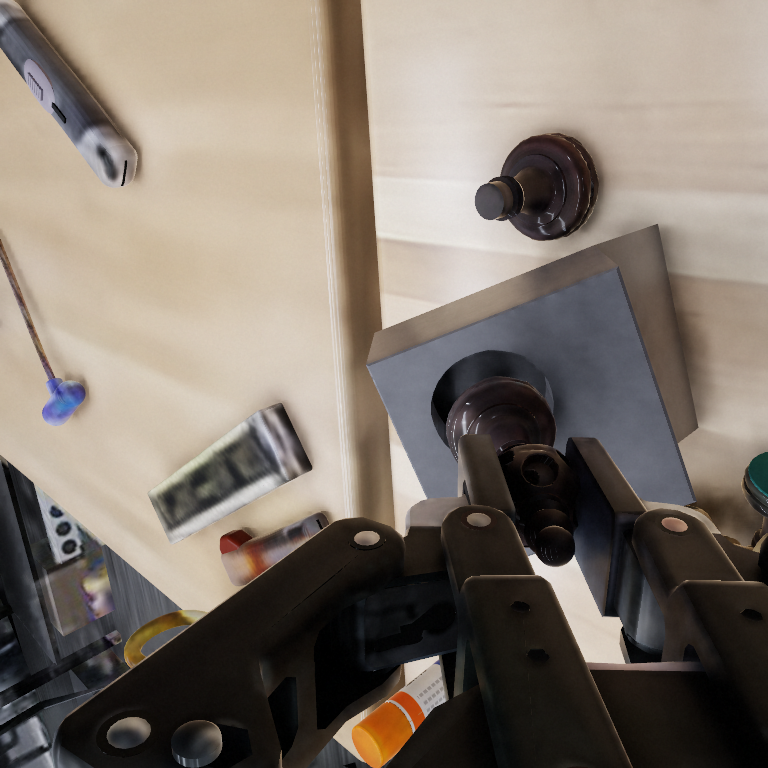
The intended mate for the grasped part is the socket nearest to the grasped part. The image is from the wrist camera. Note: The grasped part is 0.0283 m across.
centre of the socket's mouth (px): (492, 408)
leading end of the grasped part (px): (498, 425)
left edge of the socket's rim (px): (431, 419)
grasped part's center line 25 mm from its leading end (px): (516, 460)
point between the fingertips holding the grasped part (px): (525, 473)
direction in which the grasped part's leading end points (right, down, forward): [-0.03, -0.28, 0.96]
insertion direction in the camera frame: [0.06, -0.34, 0.94]
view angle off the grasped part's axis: 22°
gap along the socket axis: 4.6 mm
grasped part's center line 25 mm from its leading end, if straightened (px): (506, 466)
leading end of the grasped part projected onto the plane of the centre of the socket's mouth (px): (496, 419)
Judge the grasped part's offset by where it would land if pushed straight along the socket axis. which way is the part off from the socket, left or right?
right
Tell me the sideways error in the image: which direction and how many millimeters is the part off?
Right, 0.7 mm
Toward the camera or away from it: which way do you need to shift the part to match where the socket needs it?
Toward
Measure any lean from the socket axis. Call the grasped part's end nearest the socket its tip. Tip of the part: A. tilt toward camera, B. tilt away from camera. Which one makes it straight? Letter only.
A
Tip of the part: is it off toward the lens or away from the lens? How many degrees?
Away from the lens, 2°
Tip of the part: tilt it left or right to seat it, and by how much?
Right by 6°
